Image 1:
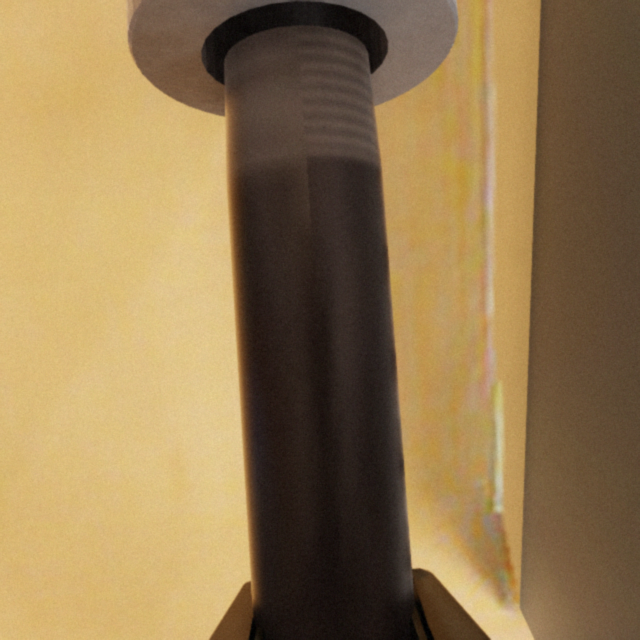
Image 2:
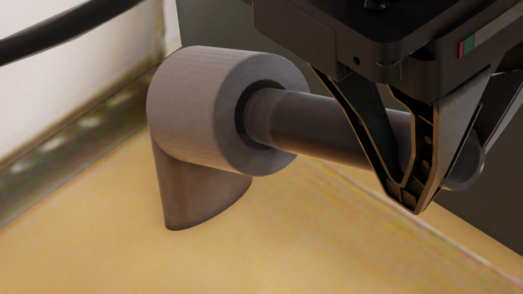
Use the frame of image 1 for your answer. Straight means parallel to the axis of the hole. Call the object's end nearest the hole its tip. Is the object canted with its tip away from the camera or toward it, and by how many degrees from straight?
Tip toward the camera, 2°
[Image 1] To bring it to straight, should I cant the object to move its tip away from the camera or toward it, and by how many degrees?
Tip away from the camera, 2°
